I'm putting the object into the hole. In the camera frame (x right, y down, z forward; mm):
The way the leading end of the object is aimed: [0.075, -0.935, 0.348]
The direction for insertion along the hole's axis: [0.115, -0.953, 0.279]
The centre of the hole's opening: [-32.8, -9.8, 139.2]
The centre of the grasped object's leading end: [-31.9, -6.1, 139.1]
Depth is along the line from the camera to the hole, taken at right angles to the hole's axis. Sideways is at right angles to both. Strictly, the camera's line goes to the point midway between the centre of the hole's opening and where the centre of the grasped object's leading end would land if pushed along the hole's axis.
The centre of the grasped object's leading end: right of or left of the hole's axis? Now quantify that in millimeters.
1 mm right
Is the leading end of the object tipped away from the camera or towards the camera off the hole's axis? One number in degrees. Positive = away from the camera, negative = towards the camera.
5
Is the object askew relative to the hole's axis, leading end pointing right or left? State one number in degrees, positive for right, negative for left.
-1
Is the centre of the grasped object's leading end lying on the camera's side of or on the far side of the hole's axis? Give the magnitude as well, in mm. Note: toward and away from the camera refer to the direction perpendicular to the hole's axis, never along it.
1 mm to the far side
